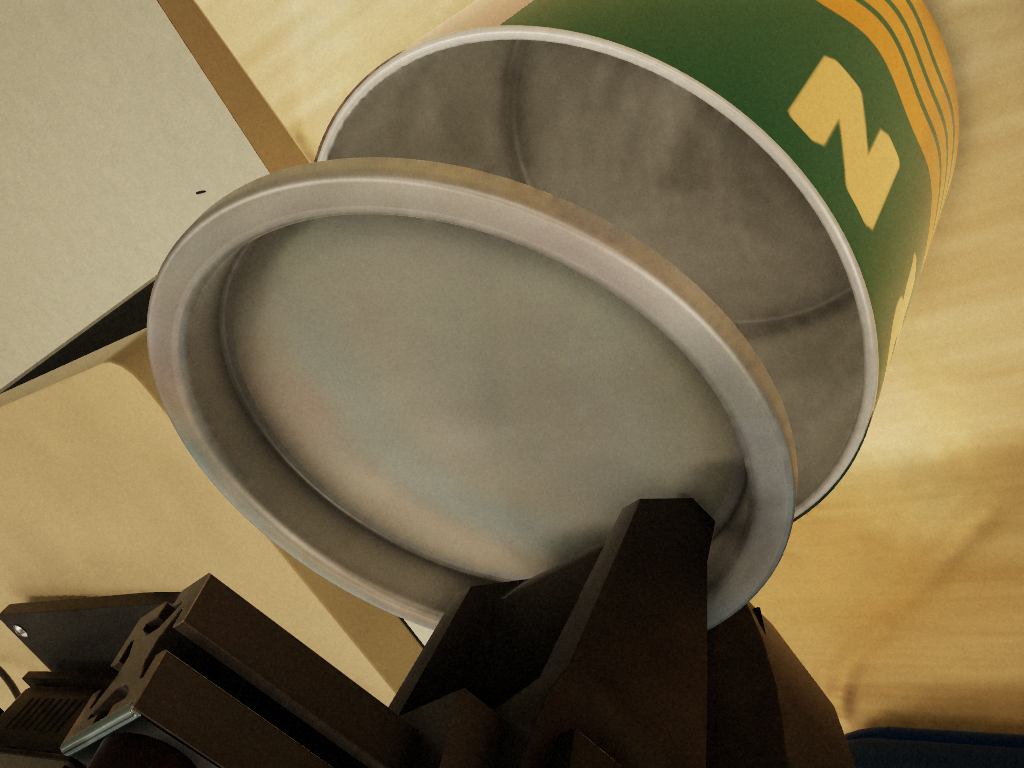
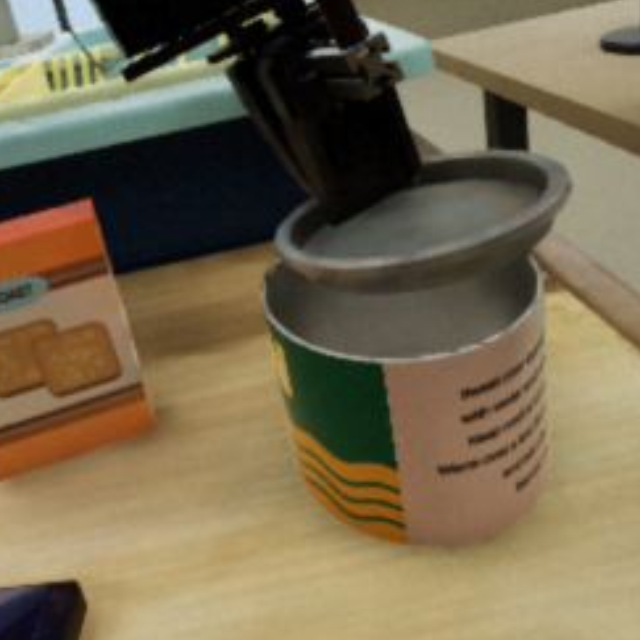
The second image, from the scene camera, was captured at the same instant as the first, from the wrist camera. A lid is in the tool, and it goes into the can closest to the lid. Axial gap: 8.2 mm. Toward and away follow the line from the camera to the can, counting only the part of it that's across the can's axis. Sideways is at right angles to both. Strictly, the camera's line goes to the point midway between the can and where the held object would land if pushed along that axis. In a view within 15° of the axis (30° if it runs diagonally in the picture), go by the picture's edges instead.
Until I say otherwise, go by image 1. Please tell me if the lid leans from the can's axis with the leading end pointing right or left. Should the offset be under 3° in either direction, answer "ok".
left
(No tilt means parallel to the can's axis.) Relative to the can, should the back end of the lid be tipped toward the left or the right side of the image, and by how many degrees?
Toward the left side, 10.1 degrees
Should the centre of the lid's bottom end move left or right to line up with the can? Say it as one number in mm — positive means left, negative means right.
-2
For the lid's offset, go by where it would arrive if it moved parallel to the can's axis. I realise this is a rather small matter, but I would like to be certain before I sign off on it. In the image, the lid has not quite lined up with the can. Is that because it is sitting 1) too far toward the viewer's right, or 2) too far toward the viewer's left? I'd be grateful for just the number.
2
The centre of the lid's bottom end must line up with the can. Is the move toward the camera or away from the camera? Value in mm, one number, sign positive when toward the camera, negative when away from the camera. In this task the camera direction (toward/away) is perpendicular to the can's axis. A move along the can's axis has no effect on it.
8
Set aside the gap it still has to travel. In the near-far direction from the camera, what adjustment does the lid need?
Move it nearer the camera.
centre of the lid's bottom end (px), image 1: (477, 406)
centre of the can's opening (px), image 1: (559, 332)
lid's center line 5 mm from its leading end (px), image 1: (462, 439)
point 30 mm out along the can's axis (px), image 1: (409, 528)
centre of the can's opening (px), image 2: (393, 275)
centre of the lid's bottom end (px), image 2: (419, 234)
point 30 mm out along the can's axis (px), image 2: (377, 159)
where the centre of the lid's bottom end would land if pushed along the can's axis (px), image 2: (422, 264)
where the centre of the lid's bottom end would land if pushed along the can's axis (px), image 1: (512, 361)
